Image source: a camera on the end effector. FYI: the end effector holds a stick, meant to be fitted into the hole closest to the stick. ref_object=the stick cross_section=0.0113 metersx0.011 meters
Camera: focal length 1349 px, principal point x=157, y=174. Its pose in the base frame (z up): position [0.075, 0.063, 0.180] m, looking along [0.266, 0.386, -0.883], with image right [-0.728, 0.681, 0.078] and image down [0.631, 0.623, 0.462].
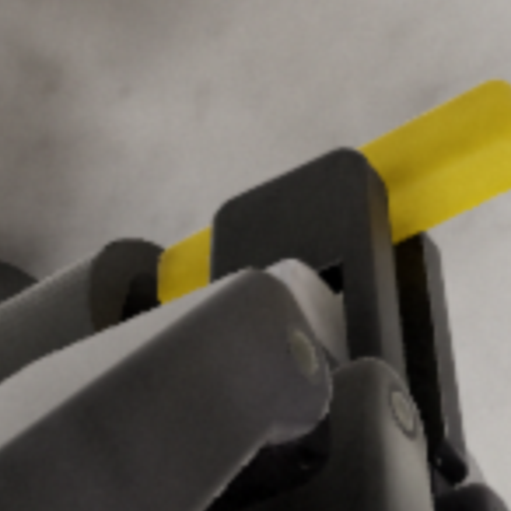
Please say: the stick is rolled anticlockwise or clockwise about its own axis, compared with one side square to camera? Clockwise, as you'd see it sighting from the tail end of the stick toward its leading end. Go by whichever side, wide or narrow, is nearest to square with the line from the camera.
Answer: anticlockwise

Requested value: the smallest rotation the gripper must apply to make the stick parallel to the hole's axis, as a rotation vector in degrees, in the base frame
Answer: [3, 12, 7]

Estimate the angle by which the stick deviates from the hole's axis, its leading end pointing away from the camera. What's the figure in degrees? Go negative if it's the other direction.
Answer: -14

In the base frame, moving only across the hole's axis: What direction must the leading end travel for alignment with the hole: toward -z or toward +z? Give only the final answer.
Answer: +z

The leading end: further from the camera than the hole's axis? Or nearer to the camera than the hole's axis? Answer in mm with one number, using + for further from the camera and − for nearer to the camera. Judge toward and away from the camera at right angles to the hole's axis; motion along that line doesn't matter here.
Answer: +2.5

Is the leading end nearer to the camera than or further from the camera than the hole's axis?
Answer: further

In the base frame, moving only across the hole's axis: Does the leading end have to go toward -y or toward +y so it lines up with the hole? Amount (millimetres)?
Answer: +y, 0.7 mm

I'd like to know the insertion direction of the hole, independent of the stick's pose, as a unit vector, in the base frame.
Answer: [0.93, 0.00, -0.37]

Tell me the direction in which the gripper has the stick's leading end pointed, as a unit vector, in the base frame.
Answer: [0.97, -0.14, -0.18]

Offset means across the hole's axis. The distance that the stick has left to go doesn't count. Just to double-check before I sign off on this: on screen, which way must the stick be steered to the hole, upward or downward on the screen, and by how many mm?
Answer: Downward, 2.6 mm

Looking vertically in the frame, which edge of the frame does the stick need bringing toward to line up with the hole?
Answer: The bottom edge
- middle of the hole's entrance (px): x=160, y=327
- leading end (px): x=172, y=299
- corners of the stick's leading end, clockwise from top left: x=152, y=250, x=194, y=298, x=193, y=349, x=149, y=301
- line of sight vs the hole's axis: 52°
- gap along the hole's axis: 2.0 mm
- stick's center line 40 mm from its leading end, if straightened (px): x=414, y=177
